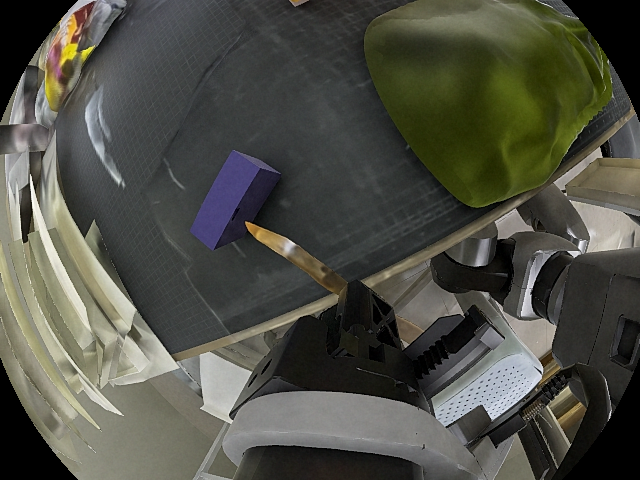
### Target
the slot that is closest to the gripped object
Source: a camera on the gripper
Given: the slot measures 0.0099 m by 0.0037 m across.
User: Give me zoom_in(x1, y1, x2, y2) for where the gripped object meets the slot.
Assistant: zoom_in(190, 170, 290, 270)
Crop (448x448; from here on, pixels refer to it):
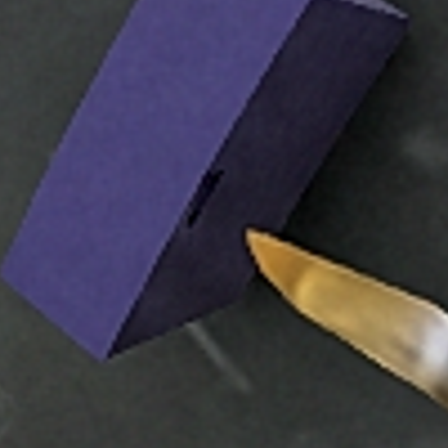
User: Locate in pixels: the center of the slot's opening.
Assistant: (203, 199)
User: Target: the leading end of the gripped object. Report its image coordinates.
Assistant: (245, 233)
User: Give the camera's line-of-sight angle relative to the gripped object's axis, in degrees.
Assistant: 75 degrees
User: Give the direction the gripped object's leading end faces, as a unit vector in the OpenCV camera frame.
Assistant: [-0.81, -0.58, -0.04]
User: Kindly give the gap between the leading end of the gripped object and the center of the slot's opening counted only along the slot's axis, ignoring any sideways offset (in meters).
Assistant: 0.009 m
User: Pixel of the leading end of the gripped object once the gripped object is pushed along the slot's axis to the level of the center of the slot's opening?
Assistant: (198, 198)
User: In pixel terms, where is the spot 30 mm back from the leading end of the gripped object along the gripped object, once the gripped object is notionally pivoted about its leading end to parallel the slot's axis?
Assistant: (414, 358)
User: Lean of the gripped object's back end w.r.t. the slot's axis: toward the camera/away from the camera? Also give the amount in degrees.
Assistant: away, 1 degree
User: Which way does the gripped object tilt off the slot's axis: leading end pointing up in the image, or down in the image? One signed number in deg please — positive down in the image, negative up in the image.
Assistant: 0
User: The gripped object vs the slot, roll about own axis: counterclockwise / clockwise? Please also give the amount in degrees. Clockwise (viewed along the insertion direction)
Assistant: Can't tell exactly from this view: somewhere between 27 degrees clockwise and 11 degrees counterclockwise. A closer look or another angle would help.
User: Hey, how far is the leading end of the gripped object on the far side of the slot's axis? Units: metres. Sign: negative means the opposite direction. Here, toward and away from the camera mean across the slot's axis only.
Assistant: -0.002
